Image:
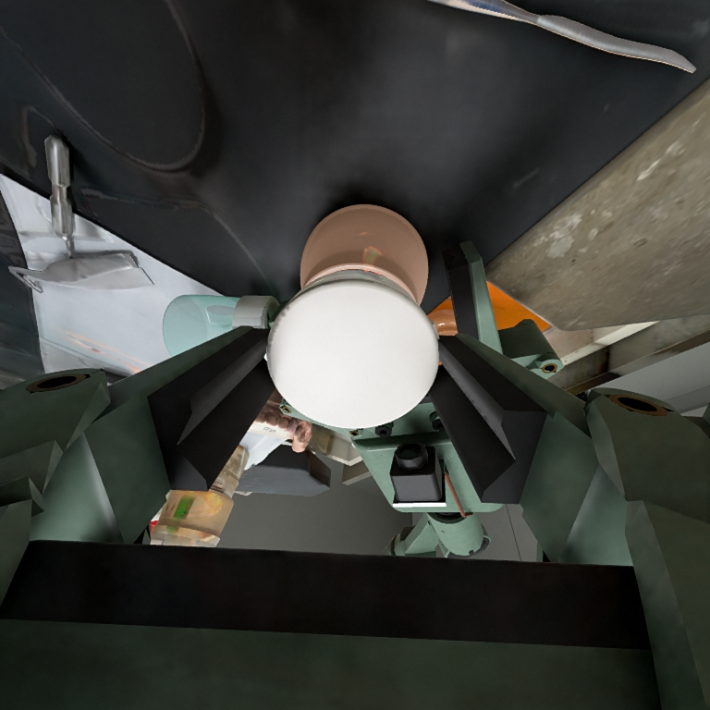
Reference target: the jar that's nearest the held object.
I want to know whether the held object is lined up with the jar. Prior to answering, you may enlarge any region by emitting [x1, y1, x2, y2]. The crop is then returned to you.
[260, 240, 490, 470]
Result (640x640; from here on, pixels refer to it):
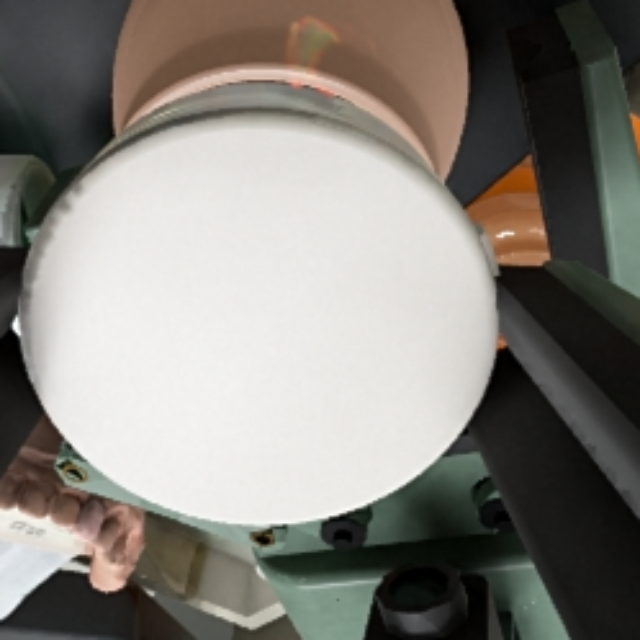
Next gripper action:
Tilt the held object's back end 2.6 deg left and 16.0 deg to the far side, pivoting on its leading end. Move the held object 3.1 mm to the near side. Then guide it straight on.
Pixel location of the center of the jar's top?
(270, 222)
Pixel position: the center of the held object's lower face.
(260, 286)
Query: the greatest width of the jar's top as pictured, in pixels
337
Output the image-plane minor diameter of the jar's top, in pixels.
268
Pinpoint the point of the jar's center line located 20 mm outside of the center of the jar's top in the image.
(255, 319)
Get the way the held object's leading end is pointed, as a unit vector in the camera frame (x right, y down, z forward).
[0.02, -0.50, 0.86]
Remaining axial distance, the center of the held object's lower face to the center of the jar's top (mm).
10.6 mm
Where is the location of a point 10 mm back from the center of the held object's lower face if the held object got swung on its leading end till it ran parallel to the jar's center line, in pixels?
(252, 338)
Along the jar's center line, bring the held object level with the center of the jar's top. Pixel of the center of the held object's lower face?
(268, 238)
